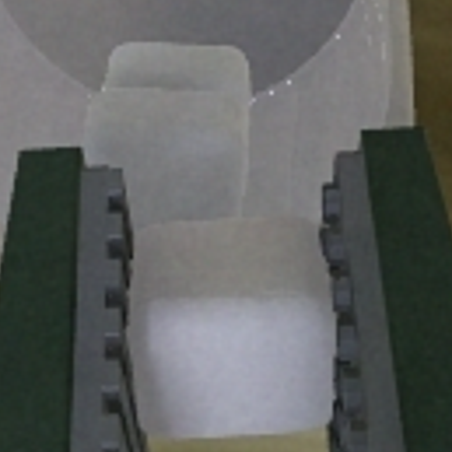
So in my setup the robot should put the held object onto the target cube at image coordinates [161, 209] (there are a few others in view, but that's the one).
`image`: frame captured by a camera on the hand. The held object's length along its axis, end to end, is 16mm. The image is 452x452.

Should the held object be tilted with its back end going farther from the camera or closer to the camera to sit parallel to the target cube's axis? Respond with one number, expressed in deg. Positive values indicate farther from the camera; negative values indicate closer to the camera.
1

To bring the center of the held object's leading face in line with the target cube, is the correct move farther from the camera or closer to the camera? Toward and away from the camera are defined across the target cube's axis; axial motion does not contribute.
farther

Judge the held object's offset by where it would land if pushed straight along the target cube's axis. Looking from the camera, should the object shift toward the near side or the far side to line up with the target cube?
Far side

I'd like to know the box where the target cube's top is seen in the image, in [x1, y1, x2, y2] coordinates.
[85, 135, 240, 277]

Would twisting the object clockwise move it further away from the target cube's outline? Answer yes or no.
No

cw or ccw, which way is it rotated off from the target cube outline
ccw

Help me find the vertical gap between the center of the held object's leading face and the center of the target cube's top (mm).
15.9 mm

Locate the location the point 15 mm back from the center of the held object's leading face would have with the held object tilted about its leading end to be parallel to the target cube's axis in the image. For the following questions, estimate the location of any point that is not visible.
(228, 376)

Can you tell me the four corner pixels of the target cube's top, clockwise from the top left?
(85, 135), (240, 143), (232, 277), (88, 270)

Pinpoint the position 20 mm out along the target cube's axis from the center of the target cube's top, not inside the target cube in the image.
(150, 321)

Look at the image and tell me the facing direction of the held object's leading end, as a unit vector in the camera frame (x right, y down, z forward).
[-0.01, -0.56, 0.83]

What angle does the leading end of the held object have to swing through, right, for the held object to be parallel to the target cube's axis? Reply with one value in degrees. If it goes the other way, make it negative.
1

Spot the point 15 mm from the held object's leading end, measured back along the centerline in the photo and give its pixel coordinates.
(233, 373)

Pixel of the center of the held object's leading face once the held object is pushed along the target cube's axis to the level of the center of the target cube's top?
(228, 188)
